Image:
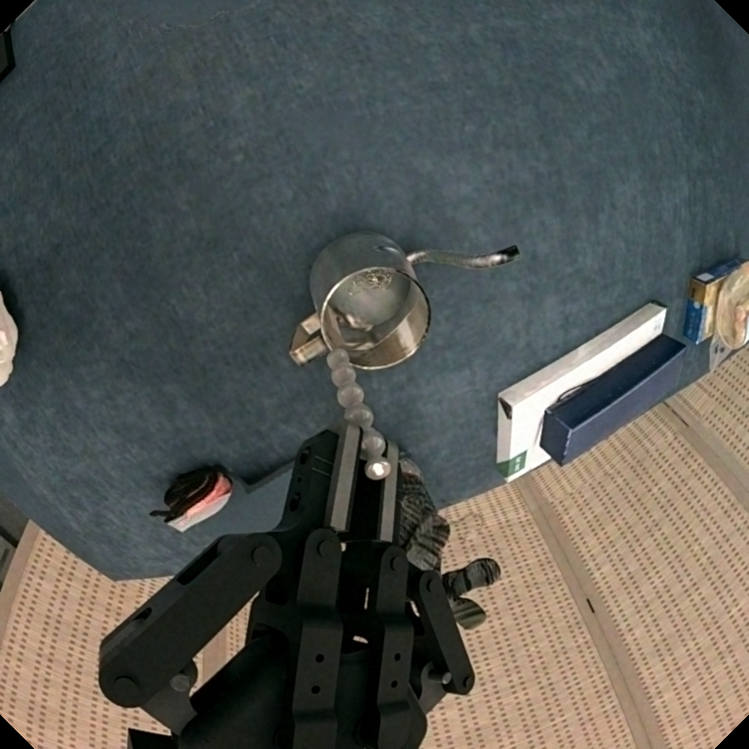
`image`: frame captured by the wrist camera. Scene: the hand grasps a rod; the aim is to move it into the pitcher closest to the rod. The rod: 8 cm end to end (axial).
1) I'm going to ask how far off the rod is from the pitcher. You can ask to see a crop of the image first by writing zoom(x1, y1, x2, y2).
zoom(140, 150, 480, 490)
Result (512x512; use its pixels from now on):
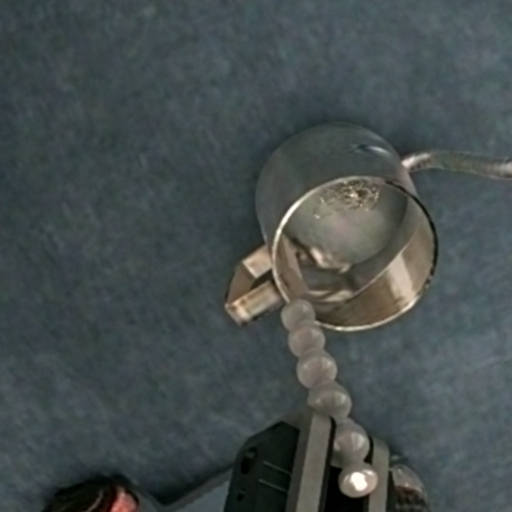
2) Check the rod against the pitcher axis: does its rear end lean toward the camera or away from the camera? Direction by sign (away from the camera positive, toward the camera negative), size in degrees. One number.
-1
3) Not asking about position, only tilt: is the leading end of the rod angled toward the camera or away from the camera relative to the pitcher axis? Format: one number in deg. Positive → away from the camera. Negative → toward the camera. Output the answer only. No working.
1
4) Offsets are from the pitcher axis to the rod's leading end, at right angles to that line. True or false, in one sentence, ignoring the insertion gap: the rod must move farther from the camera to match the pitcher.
False, it must not move farther from the camera.
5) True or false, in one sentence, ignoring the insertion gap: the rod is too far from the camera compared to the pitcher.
True, it is too far from the camera.
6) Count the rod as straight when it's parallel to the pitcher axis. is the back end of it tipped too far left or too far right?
right
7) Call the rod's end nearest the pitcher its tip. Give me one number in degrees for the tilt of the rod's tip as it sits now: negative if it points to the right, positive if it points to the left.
+6°
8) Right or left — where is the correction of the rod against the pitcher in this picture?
Right
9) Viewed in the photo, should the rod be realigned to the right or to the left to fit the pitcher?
Right
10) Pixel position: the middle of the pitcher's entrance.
(356, 257)
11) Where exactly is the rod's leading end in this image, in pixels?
(297, 312)
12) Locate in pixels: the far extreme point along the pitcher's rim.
(370, 324)
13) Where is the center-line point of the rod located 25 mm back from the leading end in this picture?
(311, 351)
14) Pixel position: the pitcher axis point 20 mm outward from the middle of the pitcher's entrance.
(365, 281)
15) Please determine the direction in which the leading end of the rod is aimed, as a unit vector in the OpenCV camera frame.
[-0.25, -0.49, 0.83]
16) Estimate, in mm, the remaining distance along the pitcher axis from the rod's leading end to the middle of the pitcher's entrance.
27 mm
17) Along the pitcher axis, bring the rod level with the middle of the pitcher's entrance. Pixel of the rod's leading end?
(293, 277)
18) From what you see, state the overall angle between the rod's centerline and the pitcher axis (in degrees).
6
